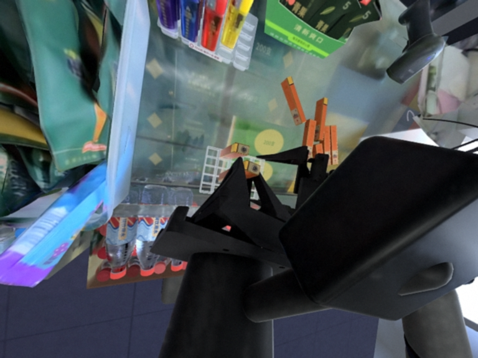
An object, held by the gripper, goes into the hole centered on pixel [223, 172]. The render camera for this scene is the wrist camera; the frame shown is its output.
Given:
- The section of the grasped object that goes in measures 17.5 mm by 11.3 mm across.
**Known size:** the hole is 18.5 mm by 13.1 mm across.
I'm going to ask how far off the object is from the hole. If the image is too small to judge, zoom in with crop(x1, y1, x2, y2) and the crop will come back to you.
crop(160, 130, 260, 230)
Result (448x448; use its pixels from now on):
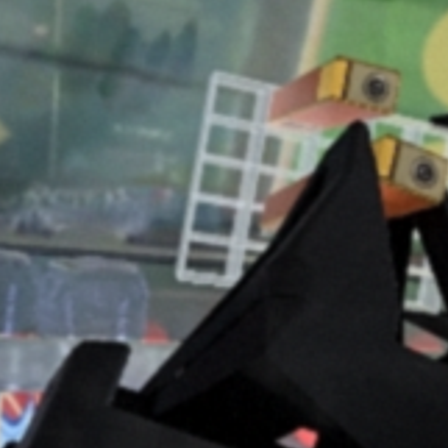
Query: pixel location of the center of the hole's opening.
[282, 191]
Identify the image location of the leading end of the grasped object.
[286, 219]
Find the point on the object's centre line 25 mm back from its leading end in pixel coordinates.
[316, 208]
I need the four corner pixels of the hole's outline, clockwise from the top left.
[259, 167], [311, 178], [304, 214], [252, 205]
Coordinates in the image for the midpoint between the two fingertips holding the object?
[380, 153]
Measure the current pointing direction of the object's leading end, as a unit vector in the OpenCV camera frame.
[-0.44, 0.14, 0.89]
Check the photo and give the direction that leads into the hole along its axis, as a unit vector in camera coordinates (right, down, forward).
[-0.34, -0.06, 0.94]
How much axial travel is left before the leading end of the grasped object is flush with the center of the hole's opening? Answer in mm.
Unclear when looking along the axis: about 0 to 22 mm. A side view would help.
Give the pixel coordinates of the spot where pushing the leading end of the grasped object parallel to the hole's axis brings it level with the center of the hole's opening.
[279, 217]
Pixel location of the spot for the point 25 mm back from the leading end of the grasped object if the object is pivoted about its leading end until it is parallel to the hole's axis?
[307, 224]
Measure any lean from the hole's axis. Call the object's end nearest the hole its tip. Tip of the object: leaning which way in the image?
Left
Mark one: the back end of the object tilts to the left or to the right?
right
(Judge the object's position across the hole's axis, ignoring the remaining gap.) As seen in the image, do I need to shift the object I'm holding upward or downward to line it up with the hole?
upward
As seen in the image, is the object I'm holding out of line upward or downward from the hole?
downward
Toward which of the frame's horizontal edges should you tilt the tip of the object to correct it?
Toward the top edge
